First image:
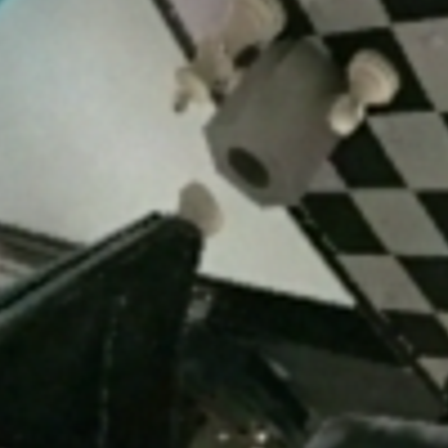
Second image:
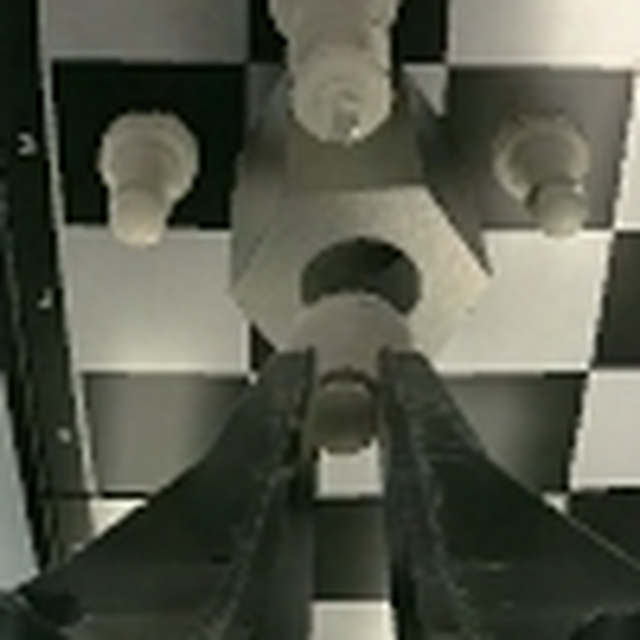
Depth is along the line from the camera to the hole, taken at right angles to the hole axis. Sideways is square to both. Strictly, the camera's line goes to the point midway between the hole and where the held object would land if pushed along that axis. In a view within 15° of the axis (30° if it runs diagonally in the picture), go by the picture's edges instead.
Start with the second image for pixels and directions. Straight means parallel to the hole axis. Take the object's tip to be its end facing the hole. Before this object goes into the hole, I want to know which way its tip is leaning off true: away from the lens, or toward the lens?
Away from the lens
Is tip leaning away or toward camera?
away
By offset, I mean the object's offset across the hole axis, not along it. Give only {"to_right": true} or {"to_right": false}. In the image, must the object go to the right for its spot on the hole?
{"to_right": true}
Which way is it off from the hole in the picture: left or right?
Left
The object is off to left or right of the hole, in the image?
Left
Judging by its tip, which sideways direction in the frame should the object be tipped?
Left
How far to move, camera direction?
4 mm away from the camera.
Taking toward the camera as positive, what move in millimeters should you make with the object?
-4 mm
